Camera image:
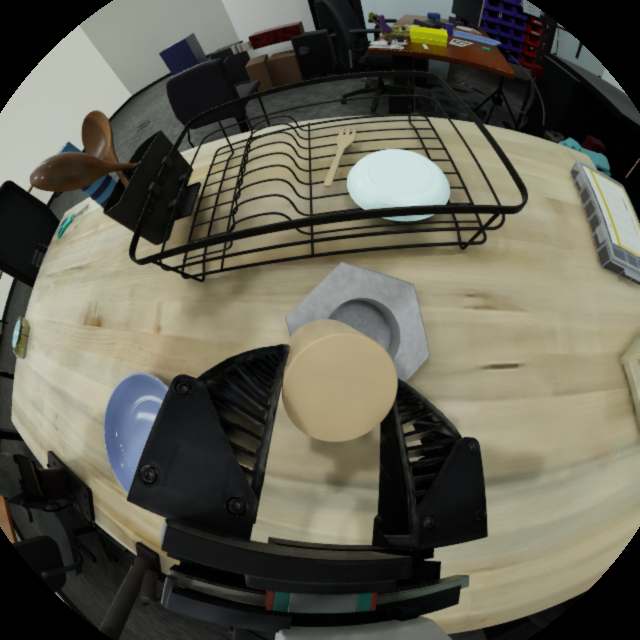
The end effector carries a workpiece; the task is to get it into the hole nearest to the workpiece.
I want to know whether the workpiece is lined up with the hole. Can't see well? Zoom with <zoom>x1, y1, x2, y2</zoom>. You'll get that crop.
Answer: <zoom>200, 210, 480, 490</zoom>
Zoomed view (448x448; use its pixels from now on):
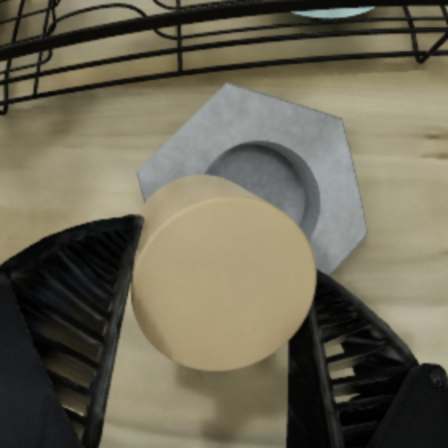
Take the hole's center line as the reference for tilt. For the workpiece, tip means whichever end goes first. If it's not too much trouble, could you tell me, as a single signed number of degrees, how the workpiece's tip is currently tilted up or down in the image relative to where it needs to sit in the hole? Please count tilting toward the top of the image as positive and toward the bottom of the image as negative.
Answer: +5°
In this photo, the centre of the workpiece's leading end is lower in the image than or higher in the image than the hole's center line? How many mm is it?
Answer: 13.8 mm lower
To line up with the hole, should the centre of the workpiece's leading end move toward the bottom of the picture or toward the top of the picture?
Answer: Up
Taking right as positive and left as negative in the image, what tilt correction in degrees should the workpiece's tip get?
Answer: 4°
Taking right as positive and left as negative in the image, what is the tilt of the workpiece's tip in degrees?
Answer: -4°
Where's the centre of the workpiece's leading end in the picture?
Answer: [199, 241]
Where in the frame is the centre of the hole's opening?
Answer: [260, 205]
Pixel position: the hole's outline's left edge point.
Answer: [195, 206]
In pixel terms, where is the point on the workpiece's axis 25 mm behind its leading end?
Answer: [210, 259]
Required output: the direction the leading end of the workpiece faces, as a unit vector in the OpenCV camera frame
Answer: [-0.13, -0.11, 0.98]
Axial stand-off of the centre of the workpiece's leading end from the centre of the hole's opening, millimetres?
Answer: Can't tell exactly when looking along the axis: probably 2 to 23 mm. A side view would settle it.
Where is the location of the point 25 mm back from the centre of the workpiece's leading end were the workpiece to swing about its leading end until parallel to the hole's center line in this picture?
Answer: [205, 253]
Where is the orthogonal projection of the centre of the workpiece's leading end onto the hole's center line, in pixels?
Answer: [269, 209]
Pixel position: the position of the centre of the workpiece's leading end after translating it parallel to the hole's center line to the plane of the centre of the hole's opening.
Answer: [196, 235]
